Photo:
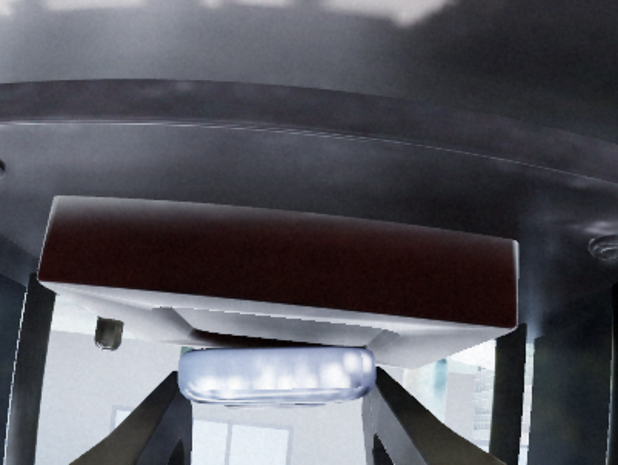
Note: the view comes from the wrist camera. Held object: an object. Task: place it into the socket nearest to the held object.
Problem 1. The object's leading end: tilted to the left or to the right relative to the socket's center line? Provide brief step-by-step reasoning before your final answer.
Leading end at (274, 356)
10 mm back along its center line: (275, 401)
If it were straight, that would be at (269, 401)
The difference has a component of 5.8 px to the right
At about 4.58 px/mm, that's 5.8 / 4.58 = 1.3 mm
Its rear end leans asin(1.3 / 10) = 7° that way, so its leading end points to the left
So: Left
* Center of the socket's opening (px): (276, 337)
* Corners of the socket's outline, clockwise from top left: (140, 303), (409, 330), (367, 360), (191, 342)
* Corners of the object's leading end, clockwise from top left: (172, 347), (382, 343), (345, 362), (198, 364)
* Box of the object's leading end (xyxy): [172, 343, 382, 364]
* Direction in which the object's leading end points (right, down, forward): [-0.03, -0.99, 0.12]
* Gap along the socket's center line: 4.0 mm
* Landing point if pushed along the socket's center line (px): (276, 338)
